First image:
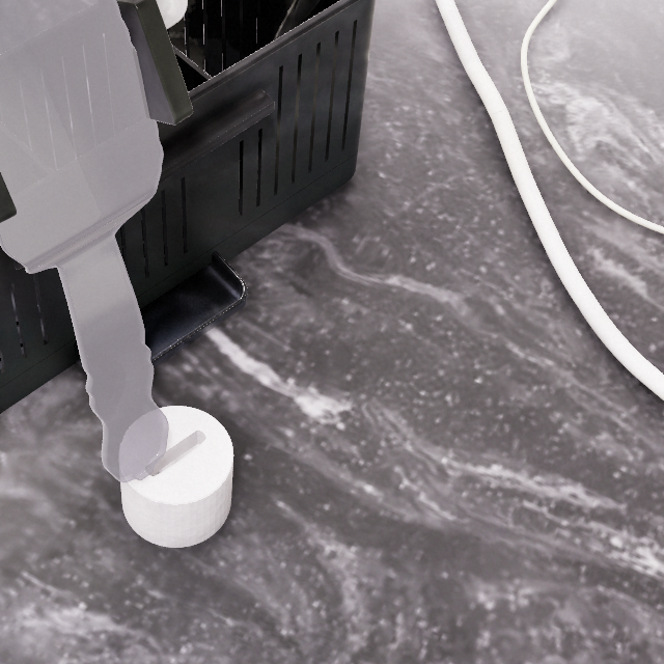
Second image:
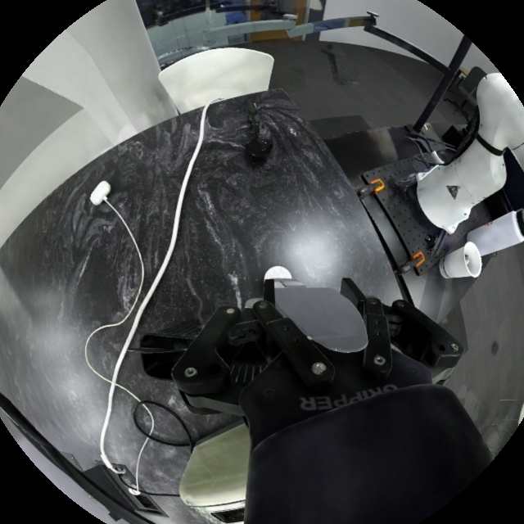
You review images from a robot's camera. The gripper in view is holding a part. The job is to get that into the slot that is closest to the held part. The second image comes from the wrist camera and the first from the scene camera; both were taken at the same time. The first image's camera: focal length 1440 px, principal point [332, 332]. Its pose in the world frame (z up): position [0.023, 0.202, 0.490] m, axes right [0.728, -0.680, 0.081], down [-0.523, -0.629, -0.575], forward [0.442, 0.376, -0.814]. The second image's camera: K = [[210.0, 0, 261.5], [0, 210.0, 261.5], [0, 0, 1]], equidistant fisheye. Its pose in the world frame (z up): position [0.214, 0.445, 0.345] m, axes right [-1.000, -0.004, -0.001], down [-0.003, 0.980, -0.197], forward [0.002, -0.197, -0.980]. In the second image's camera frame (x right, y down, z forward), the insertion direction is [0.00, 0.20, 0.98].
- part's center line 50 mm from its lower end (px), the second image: [292, 283]
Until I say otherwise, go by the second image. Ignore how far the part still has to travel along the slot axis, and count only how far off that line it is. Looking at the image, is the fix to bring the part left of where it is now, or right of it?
The fix is to bring it left.
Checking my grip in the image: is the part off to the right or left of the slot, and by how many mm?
Right, 14.8 mm
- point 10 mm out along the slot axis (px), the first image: [176, 439]
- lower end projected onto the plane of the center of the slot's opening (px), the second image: [288, 279]
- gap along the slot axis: 0.8 mm
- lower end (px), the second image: [288, 279]
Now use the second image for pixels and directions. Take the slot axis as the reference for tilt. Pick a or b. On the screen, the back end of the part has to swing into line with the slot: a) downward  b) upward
b
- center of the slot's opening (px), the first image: [176, 453]
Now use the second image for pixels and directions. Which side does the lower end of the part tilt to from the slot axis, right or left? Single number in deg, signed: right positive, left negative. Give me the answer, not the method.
1
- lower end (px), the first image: [144, 476]
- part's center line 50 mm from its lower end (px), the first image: [122, 381]
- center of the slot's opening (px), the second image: [278, 279]
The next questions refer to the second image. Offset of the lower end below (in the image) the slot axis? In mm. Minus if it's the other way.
-0.3
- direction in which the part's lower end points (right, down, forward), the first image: [0.06, 0.70, 0.71]
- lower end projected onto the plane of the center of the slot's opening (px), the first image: [144, 477]
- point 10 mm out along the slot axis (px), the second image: [278, 279]
